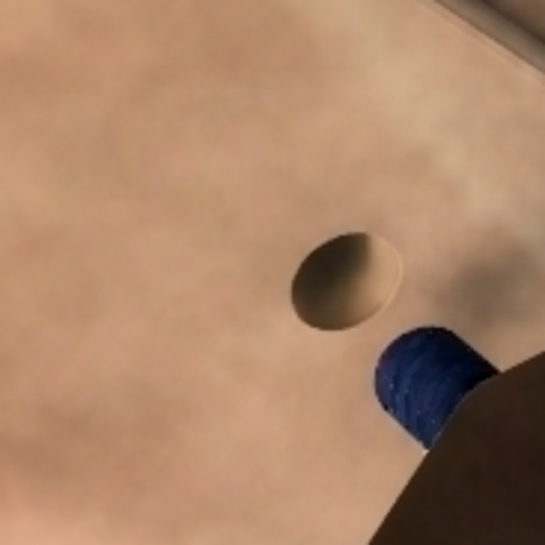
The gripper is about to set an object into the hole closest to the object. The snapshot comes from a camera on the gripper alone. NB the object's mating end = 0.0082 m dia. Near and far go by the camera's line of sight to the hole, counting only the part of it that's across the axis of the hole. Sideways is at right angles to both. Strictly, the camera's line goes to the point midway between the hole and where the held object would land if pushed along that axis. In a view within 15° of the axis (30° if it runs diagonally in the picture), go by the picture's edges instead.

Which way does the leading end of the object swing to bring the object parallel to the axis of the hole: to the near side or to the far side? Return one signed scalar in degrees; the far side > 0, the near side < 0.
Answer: -11
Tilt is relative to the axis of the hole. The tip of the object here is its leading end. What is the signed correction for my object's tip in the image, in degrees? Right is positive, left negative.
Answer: 8°
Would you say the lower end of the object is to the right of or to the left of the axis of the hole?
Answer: right
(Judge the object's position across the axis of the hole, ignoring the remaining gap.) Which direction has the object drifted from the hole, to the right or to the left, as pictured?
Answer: It has drifted to the right.
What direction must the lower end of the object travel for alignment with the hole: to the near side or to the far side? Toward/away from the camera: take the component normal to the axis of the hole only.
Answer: near side
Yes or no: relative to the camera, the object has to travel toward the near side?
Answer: Yes
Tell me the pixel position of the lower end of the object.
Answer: [419, 371]
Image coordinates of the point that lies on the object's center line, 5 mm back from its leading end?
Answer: [445, 395]
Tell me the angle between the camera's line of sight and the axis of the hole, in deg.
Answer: 40
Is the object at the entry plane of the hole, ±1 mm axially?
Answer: no
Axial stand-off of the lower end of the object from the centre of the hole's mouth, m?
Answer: 0.0062 m
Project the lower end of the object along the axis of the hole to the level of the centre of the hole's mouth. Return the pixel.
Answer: [390, 328]
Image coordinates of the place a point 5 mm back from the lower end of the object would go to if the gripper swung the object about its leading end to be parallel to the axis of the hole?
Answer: [444, 408]
